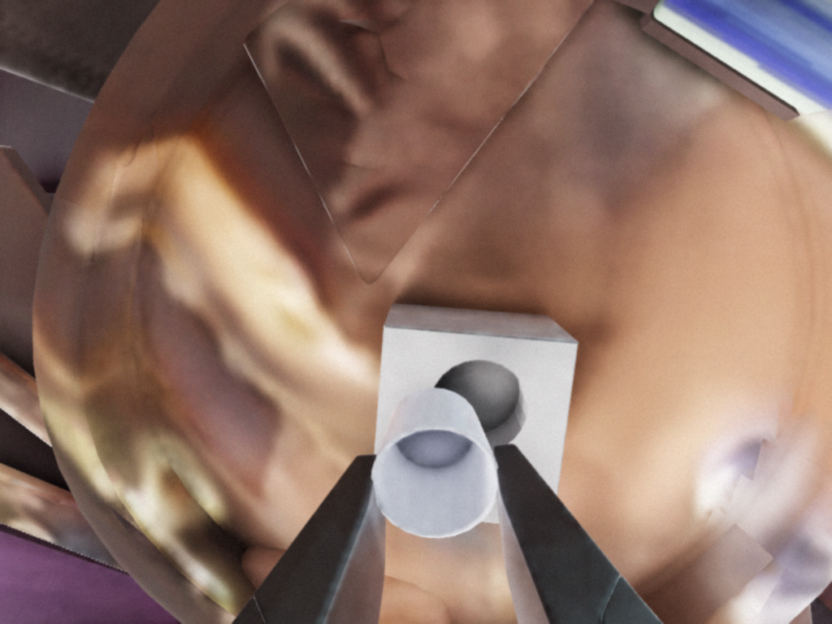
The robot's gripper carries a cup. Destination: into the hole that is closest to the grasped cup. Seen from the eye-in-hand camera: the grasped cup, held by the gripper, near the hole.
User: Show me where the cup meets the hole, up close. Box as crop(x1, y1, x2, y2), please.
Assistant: crop(240, 270, 560, 590)
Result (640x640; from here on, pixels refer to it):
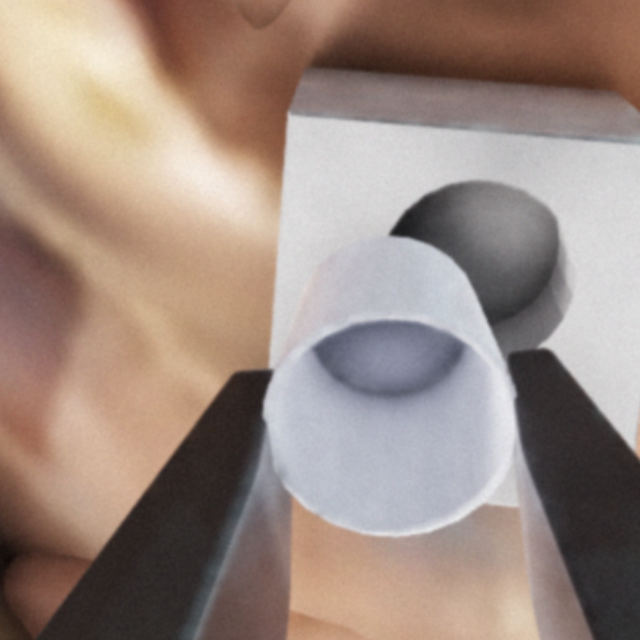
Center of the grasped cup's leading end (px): x=388, y=316
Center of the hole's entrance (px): x=477, y=275
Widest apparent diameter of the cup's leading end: 183 px
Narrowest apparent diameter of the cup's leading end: 164 px
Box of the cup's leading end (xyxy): [297, 232, 479, 397]
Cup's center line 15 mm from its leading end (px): x=390, y=398
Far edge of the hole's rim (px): x=490, y=367
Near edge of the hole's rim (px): x=464, y=180
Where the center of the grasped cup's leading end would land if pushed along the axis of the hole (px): x=387, y=272
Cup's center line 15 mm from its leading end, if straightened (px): x=390, y=380

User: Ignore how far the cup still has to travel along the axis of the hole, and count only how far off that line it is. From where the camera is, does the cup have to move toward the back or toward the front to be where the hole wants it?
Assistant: back

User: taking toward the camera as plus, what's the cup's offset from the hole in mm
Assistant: +1.7 mm

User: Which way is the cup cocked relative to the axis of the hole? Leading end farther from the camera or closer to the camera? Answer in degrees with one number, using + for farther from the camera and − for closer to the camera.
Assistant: -6.6

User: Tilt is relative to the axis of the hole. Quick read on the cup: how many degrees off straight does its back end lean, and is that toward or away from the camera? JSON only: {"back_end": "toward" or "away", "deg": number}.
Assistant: {"back_end": "away", "deg": 6.6}
